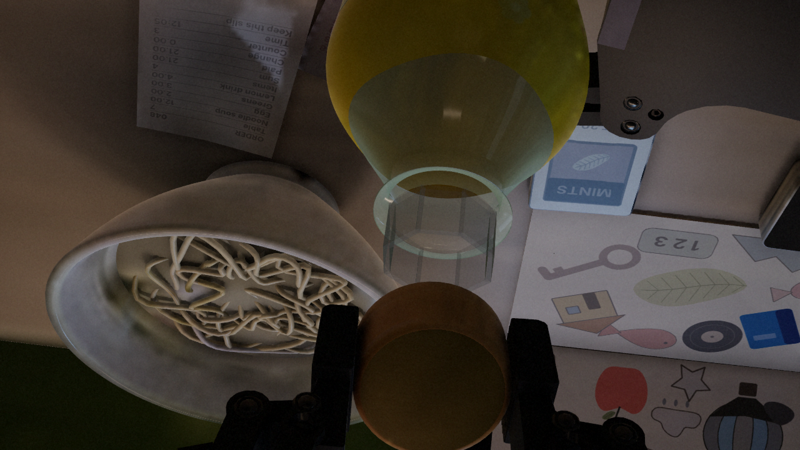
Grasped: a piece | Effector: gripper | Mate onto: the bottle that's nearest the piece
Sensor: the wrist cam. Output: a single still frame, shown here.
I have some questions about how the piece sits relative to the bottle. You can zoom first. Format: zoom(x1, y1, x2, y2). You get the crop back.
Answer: zoom(210, 100, 560, 450)
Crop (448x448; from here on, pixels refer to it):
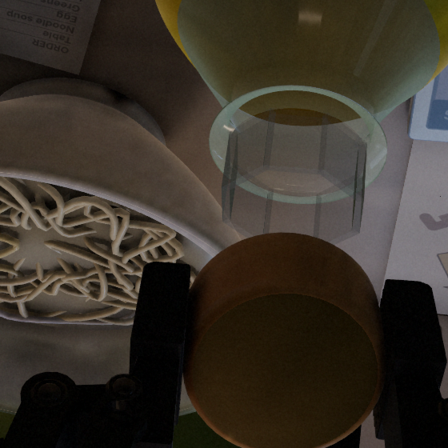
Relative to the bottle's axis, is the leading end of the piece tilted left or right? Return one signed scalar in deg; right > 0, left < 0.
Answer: -5
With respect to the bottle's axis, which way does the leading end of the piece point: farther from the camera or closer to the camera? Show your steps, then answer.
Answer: If it were straight, the piece would be seen about 59° from end-on
It's seen about 30° from end-on
Its tail end leans 59 - 30 = 29° closer to the camera, so its leading end points farther from the camera
Answer: farther
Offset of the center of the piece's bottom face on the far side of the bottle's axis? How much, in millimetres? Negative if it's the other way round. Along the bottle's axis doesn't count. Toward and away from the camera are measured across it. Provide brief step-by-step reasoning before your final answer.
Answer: Leading end at [281, 318], bottle at [291, 210]
Gap along the axis ≈ 21.4 mm
Pushed straight on, it lands at [291, 211]
Its miss has a component of 1.1 px farther from the camera
Scale that way ≈ 3.42 px/mm
Offset = 1.1 / 3.42 = 0.3 mm
Answer: 0.3
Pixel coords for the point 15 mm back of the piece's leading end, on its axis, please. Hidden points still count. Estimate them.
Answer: [284, 370]
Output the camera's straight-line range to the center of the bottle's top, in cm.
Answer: 20.0 cm
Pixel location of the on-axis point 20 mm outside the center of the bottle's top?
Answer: [281, 310]
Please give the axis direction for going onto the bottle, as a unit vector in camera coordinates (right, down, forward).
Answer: [0.11, -0.78, 0.62]
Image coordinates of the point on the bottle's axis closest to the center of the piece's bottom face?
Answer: [281, 317]
